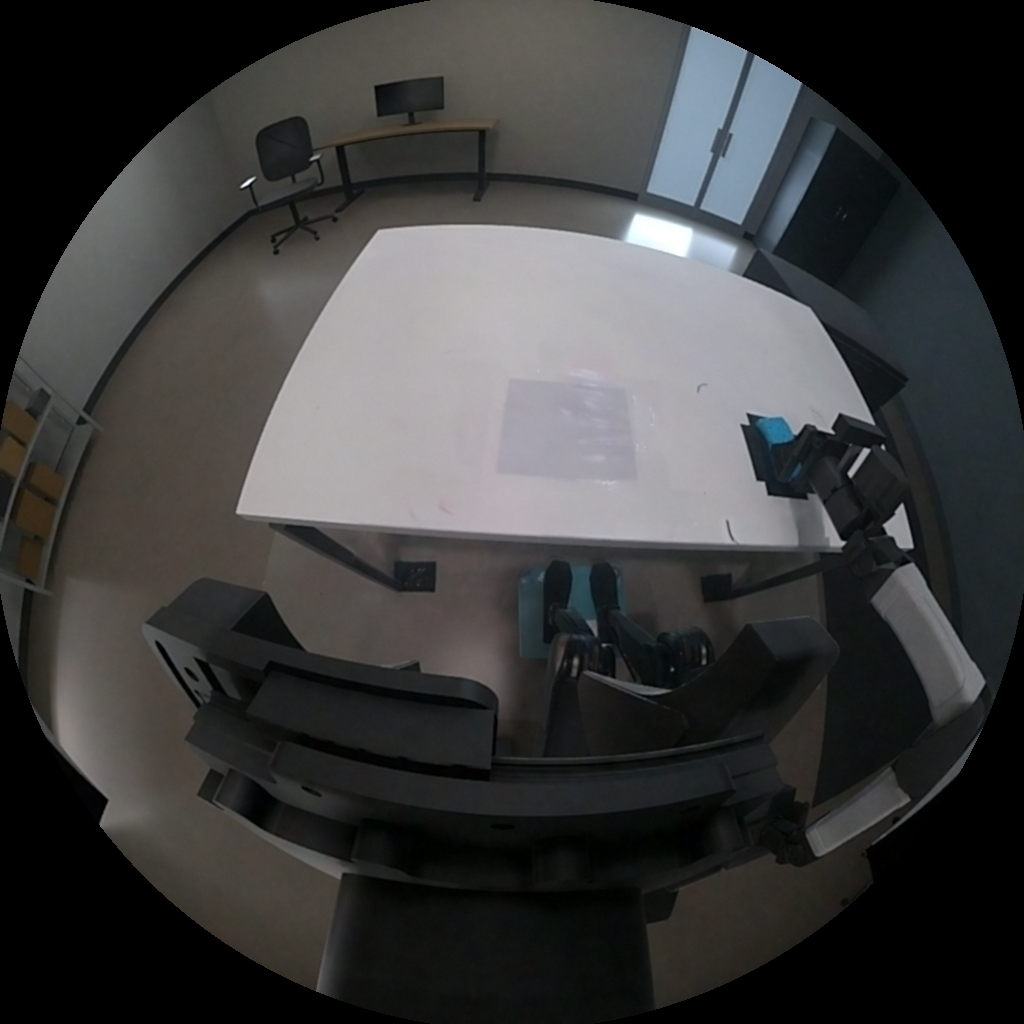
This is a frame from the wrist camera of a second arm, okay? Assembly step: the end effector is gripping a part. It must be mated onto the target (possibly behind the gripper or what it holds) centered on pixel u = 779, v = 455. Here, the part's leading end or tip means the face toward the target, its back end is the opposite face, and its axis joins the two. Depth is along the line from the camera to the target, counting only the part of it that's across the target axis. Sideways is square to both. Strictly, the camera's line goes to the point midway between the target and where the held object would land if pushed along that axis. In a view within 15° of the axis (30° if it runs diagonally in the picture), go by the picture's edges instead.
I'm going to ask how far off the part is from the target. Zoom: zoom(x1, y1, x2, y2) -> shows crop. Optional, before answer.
zoom(650, 360, 830, 540)
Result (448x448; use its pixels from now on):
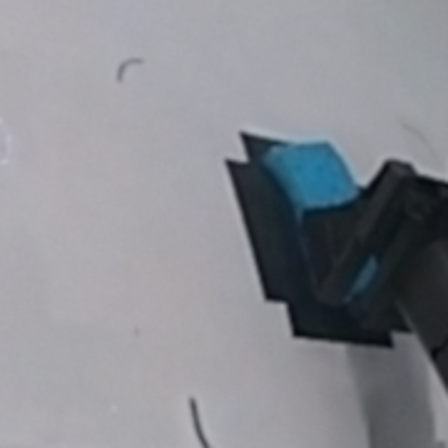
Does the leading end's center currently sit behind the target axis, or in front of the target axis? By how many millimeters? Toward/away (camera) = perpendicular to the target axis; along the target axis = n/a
Unclear from this view: somewhere between 1.0 mm behind and 15.0 mm behind. A closer look or another angle would help.
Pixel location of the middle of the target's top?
(323, 237)
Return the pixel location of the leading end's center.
(323, 226)
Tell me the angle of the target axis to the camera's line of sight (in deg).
54
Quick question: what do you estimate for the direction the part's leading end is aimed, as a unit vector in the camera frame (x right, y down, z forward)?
[-0.06, 0.36, 0.93]
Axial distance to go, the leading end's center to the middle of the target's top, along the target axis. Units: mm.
2.1 mm
